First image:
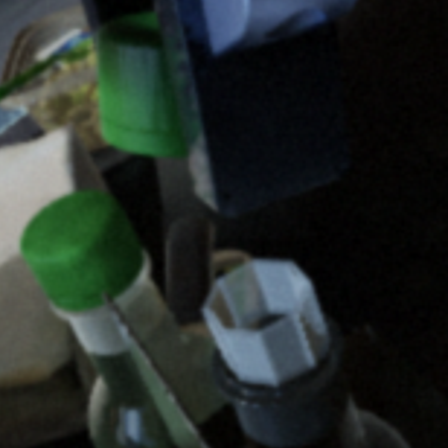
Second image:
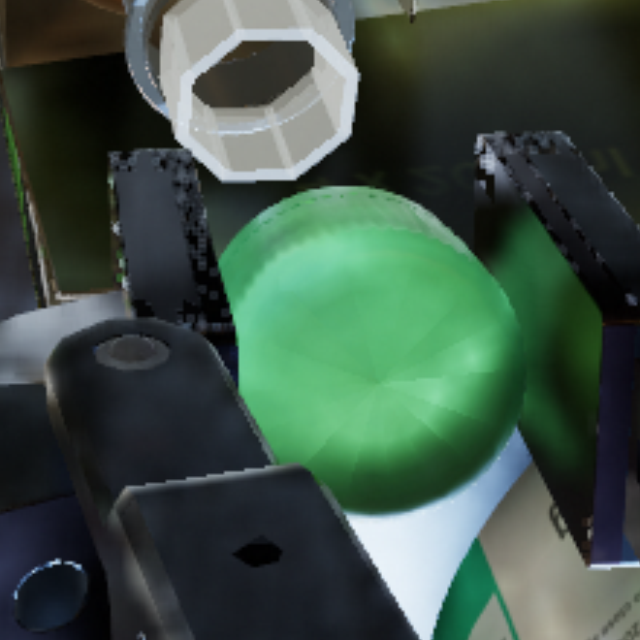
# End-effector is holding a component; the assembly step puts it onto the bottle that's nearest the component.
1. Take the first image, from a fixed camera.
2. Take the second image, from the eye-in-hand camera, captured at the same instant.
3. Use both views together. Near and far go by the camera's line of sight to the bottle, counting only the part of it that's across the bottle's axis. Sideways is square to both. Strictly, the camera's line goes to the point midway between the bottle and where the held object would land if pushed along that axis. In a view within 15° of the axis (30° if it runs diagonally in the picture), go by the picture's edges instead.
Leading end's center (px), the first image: [185, 130]
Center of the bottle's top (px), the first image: [255, 296]
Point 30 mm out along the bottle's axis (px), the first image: [203, 163]
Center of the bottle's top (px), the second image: [267, 107]
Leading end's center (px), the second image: [342, 324]
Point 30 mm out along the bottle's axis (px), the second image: [330, 276]
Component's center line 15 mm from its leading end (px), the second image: [373, 375]
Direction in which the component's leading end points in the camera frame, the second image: [-0.01, -0.15, 0.99]
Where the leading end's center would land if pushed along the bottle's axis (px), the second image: [262, 111]
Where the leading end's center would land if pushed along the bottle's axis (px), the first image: [252, 296]
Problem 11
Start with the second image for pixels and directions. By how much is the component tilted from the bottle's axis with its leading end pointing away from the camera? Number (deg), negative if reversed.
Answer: 22.2
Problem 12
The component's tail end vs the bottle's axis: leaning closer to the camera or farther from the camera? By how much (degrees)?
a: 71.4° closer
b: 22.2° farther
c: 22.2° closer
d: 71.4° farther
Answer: c
